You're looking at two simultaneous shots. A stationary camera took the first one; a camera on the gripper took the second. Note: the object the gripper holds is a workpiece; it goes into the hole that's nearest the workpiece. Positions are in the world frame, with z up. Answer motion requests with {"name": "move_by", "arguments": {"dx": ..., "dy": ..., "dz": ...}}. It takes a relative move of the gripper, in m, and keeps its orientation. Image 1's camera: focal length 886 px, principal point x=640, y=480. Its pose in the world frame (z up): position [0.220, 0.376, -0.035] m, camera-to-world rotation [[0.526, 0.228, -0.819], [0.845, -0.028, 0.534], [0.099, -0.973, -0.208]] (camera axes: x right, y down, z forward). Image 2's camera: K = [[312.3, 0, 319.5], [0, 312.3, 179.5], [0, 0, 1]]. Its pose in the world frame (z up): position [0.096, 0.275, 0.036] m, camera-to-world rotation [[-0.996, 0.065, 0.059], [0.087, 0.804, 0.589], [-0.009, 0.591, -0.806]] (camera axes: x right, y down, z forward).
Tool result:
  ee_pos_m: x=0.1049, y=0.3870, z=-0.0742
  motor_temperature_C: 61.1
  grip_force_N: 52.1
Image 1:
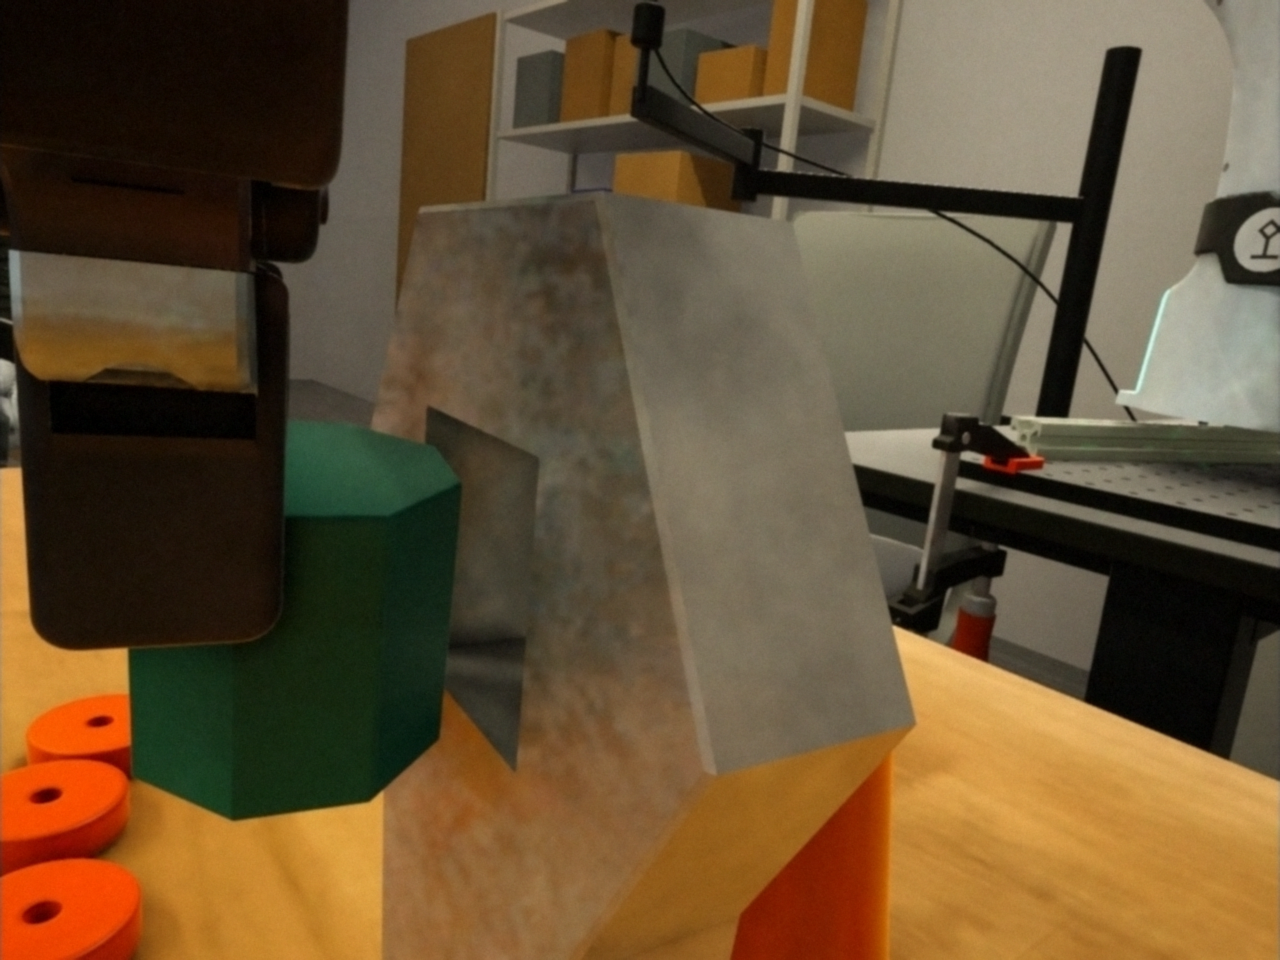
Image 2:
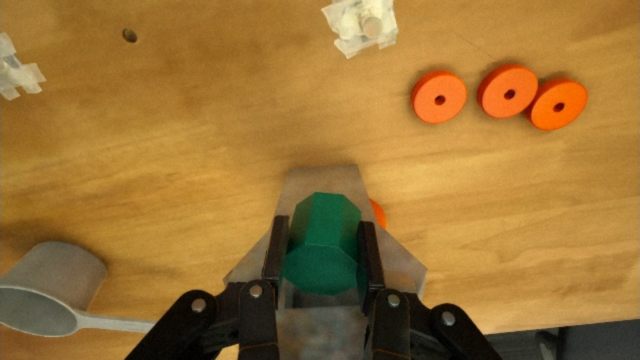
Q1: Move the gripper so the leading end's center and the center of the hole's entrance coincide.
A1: {"name": "move_by", "arguments": {"dx": 0.0002, "dy": 0.0039, "dz": 0.0029}}
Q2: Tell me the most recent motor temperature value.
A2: 61.1 C
